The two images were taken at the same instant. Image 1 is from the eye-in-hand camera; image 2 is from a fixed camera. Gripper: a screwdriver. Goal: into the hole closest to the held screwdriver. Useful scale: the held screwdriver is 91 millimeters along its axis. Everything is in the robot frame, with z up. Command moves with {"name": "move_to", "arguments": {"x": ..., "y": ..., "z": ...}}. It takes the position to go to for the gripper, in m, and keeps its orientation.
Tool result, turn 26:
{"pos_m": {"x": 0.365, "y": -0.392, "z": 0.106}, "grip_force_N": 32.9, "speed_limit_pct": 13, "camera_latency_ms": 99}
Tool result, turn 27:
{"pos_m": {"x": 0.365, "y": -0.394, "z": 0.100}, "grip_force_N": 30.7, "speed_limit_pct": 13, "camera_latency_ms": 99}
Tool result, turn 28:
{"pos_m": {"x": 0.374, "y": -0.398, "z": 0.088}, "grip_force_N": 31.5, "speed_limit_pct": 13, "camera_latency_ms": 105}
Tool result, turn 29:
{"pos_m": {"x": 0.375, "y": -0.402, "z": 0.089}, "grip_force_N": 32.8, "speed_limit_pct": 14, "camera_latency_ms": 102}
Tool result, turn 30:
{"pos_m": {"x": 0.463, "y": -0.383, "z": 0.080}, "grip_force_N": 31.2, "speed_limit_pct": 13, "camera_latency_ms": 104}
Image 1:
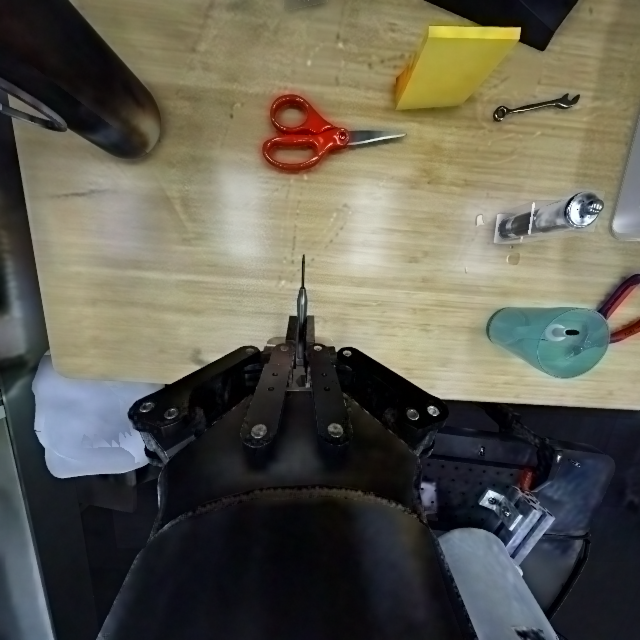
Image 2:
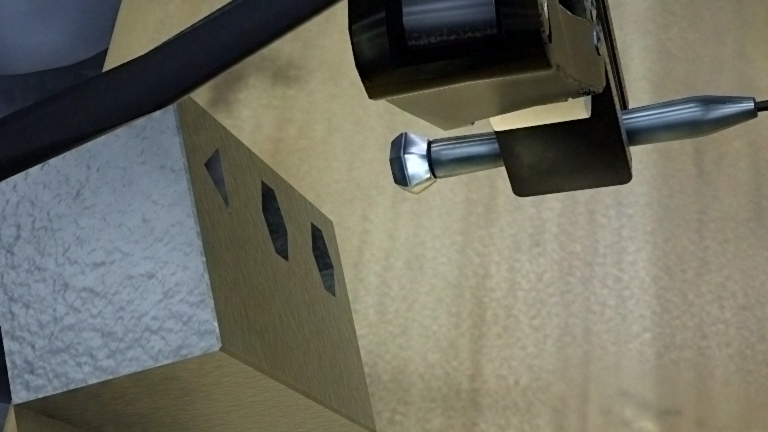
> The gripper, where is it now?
{"x": 0.463, "y": -0.383, "z": 0.080}
